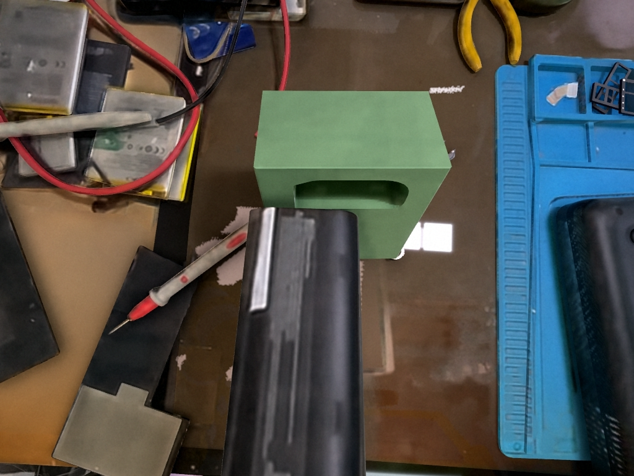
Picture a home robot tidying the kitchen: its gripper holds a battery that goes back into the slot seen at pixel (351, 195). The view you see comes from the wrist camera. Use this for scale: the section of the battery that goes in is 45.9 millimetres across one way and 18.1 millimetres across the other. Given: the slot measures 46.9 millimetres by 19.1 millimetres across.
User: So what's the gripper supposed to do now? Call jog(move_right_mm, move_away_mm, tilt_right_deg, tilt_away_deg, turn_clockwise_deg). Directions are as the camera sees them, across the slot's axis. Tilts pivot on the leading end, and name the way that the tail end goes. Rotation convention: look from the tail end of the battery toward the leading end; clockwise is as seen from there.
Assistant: jog(19.5, -8.7, 2, -9, -1)
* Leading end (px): (305,216)
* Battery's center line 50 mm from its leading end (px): (300,338)
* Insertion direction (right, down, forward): [-0.01, -0.88, 0.48]
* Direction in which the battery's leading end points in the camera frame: [0.02, -0.94, 0.34]
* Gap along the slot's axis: 3.5 mm
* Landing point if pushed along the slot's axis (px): (305,209)
